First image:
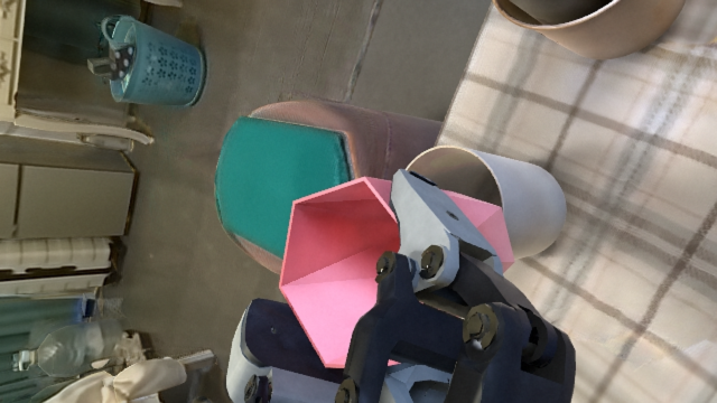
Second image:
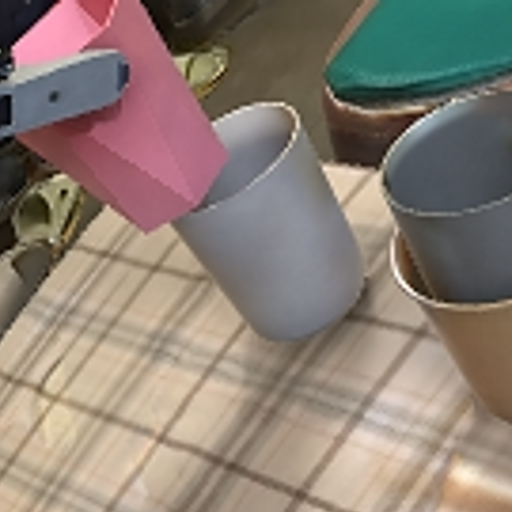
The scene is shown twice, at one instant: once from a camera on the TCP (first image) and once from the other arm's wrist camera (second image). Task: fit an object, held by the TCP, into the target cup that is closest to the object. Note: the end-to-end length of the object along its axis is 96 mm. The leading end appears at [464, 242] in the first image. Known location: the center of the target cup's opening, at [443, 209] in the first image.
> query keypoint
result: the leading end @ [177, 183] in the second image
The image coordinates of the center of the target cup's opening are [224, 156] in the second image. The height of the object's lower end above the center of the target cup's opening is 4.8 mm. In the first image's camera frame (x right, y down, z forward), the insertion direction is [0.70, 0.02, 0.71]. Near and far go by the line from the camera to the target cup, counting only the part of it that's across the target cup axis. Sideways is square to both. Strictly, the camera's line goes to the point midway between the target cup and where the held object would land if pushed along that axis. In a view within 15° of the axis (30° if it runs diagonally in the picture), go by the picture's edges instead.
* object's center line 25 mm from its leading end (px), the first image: [441, 248]
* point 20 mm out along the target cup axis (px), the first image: [422, 209]
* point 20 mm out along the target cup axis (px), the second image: [206, 125]
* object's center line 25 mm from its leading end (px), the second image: [146, 149]
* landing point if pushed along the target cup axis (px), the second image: [182, 190]
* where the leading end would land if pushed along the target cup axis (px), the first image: [468, 241]
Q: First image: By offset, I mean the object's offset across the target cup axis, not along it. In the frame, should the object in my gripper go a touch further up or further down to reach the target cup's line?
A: up
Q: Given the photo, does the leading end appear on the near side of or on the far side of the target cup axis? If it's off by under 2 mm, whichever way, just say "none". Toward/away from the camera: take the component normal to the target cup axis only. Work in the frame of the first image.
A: near side
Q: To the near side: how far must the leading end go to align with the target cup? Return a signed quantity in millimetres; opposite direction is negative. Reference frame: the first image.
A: -15.3
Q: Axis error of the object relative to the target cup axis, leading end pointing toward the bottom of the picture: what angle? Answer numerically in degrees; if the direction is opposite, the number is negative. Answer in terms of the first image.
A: -5
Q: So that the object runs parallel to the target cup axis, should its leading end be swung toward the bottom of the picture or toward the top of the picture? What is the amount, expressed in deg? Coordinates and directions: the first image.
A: down, 5°
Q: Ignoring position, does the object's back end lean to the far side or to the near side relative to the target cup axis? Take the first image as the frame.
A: near side
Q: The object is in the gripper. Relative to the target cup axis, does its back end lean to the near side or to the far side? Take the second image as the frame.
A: near side
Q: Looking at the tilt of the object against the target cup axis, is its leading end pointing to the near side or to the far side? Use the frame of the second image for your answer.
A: far side
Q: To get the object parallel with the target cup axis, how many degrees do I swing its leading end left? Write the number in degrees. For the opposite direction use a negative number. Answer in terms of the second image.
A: 6
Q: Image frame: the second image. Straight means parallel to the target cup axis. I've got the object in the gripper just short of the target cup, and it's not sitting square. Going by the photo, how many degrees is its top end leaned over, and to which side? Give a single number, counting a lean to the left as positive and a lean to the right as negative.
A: 6°
